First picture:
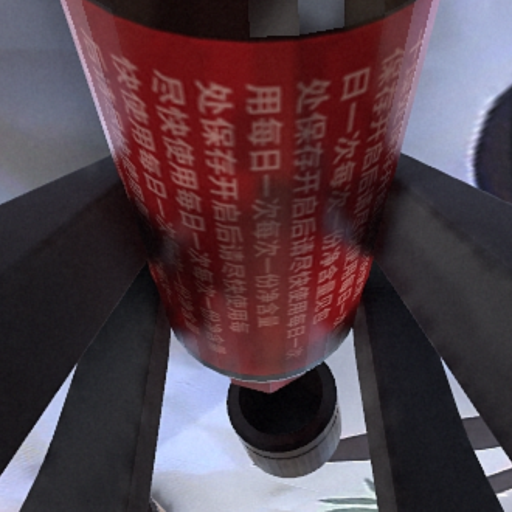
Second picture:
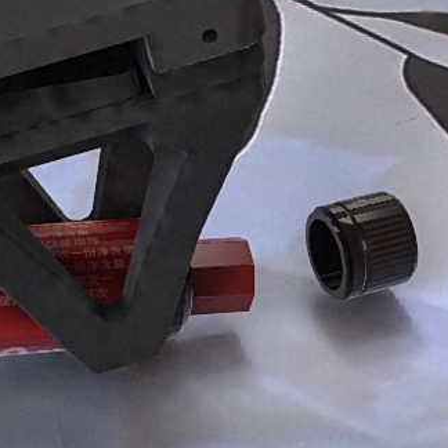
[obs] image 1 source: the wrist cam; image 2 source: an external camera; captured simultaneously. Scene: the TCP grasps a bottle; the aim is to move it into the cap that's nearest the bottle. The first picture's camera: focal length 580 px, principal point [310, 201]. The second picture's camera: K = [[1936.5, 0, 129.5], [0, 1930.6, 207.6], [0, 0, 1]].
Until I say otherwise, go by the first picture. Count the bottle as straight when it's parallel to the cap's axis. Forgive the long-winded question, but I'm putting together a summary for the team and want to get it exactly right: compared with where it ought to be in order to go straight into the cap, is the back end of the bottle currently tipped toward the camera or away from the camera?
Toward
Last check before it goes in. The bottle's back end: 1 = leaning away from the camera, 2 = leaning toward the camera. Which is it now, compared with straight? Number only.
2
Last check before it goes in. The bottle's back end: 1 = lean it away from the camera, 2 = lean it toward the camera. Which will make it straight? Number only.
1
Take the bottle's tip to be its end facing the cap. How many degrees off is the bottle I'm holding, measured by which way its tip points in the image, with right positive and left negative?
-6.8°
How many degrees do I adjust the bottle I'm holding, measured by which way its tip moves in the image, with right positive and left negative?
6.8°
